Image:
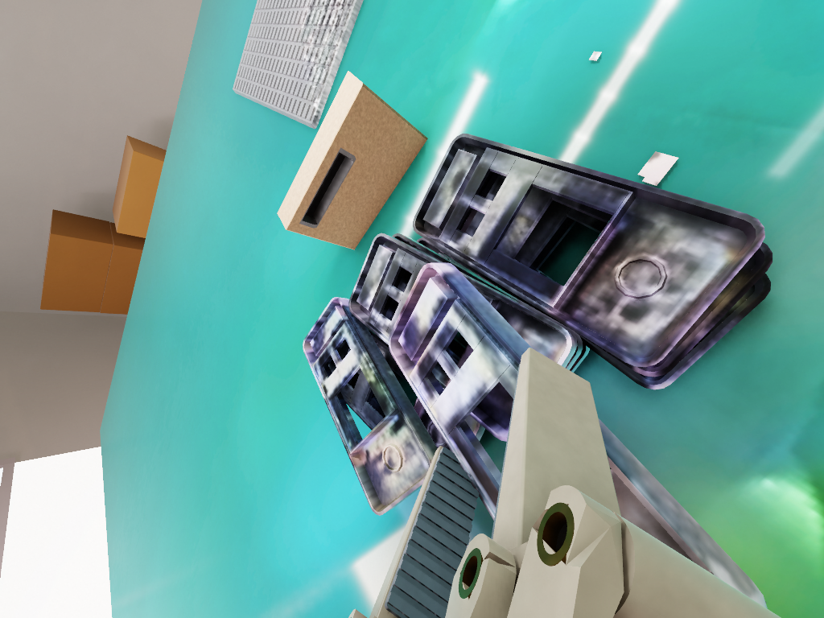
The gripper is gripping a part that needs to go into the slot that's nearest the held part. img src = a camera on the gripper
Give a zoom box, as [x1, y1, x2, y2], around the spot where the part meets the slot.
[160, 0, 670, 510]
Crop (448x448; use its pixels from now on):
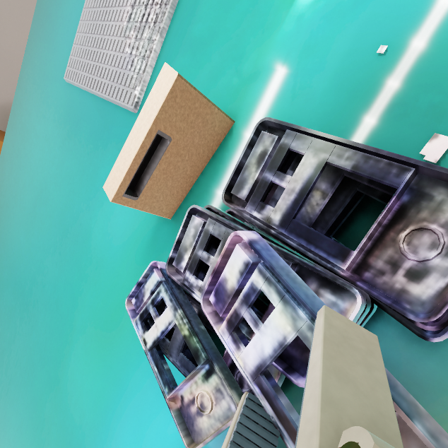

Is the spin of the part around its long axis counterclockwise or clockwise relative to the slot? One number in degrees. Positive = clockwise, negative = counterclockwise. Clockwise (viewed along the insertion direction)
-16

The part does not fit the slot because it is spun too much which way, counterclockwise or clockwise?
counterclockwise

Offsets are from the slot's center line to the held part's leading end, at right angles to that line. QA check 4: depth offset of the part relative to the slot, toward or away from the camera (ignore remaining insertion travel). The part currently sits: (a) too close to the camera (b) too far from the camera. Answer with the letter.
a

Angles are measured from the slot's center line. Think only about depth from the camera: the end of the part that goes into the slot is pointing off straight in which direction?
Away from the camera

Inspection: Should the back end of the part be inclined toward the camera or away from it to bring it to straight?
The back end should be inclined 3° away from the camera.
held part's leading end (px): x=222, y=266
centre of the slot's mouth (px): x=146, y=168
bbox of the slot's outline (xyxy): [124, 133, 170, 198]
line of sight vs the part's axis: 58 degrees
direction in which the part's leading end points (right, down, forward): [-0.50, -0.68, 0.53]
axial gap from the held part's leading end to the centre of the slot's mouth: 130.6 mm
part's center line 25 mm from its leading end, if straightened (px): x=248, y=302
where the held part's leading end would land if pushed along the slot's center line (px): x=137, y=148
